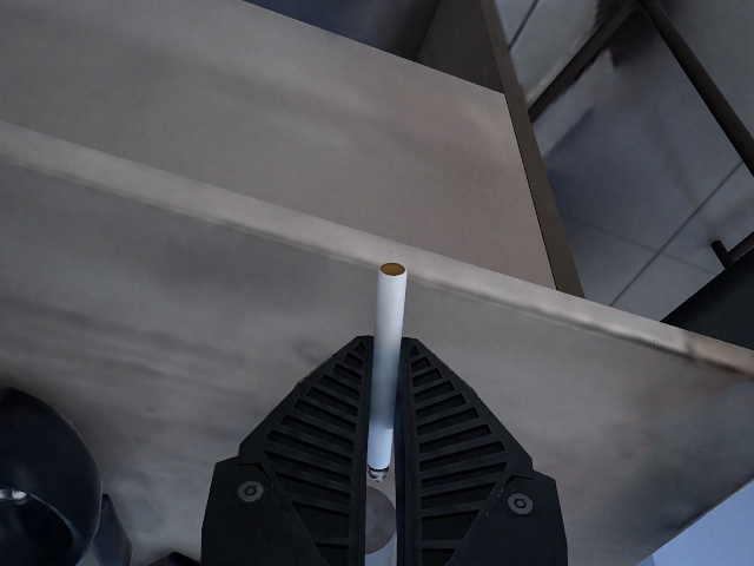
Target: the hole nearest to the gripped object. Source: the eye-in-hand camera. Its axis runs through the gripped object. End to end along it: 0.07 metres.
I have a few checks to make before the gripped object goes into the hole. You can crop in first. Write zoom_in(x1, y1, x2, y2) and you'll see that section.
zoom_in(260, 376, 450, 566)
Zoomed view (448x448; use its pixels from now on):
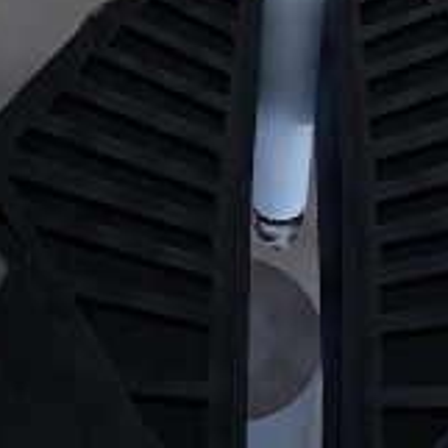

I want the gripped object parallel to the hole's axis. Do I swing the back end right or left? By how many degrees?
right, 1 deg

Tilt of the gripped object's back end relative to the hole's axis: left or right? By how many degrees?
left, 1 deg

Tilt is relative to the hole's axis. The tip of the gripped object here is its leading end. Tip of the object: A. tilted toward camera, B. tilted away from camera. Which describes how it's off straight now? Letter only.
A

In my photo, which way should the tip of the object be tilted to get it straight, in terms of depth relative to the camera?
Away from the camera

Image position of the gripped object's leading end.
[275, 239]

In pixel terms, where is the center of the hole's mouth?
[234, 335]

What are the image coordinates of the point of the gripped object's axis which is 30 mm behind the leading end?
[289, 55]

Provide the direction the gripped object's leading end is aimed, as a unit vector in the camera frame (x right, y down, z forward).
[-0.05, 0.83, 0.55]
